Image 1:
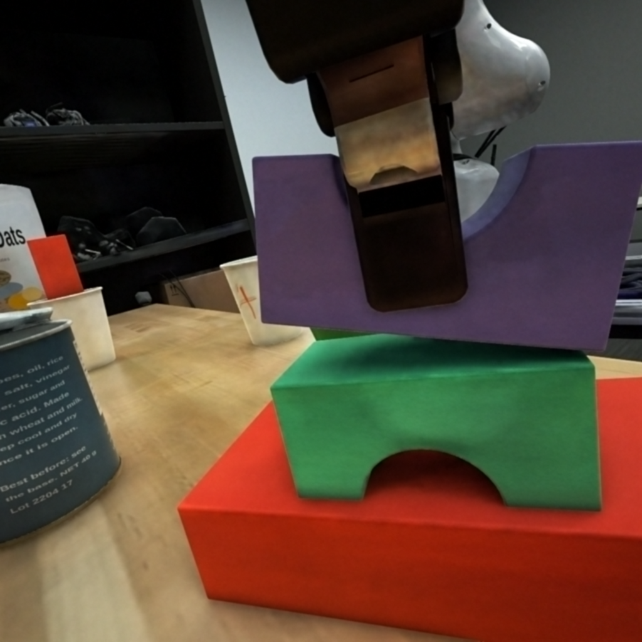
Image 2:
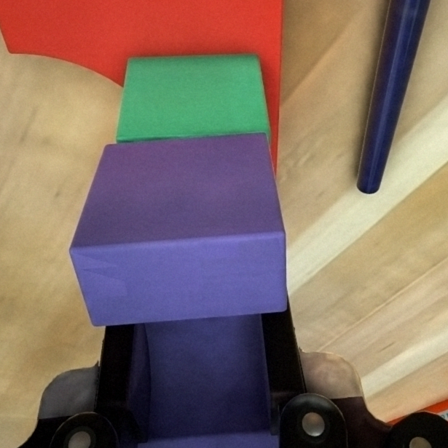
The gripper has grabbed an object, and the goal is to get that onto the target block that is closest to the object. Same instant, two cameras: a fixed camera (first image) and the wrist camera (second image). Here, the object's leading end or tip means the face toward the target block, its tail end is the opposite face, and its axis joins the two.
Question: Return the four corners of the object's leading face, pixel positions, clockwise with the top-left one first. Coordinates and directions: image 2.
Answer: [104, 143], [267, 130], [275, 353], [155, 363]

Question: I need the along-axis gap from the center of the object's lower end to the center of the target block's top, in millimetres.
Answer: 9.7 mm

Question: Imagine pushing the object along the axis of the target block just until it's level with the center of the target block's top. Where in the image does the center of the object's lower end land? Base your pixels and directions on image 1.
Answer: [422, 347]

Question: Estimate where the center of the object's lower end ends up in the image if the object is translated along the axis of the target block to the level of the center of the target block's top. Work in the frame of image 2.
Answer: [202, 237]

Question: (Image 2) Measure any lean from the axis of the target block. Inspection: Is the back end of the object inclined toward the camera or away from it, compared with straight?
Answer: The back end is inclined 12° toward the camera.

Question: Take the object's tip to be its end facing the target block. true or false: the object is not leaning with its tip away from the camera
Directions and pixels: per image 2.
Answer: false

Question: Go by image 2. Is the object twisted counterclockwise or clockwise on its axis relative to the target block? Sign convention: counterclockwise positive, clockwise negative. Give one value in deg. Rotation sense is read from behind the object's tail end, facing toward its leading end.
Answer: 2

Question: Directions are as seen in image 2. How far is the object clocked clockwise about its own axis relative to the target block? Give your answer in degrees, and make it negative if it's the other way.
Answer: -2

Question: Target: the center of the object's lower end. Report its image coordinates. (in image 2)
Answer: [202, 264]

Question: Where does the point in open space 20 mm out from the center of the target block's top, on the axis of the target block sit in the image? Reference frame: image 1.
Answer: [405, 277]

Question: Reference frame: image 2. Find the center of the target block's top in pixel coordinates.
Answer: [204, 241]

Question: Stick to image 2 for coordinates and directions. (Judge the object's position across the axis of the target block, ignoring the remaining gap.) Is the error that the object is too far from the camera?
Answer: No

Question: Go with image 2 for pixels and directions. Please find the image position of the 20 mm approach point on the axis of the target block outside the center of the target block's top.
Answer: [204, 299]

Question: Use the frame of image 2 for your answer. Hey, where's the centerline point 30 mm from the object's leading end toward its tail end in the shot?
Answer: [202, 350]

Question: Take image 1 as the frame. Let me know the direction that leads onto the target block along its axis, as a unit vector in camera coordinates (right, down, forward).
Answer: [0.20, 0.95, 0.23]

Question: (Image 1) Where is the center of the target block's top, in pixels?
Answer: [416, 348]

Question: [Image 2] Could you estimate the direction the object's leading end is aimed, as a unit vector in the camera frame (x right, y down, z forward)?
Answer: [-0.06, -0.57, 0.82]

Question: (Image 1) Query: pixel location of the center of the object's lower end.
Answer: [417, 314]
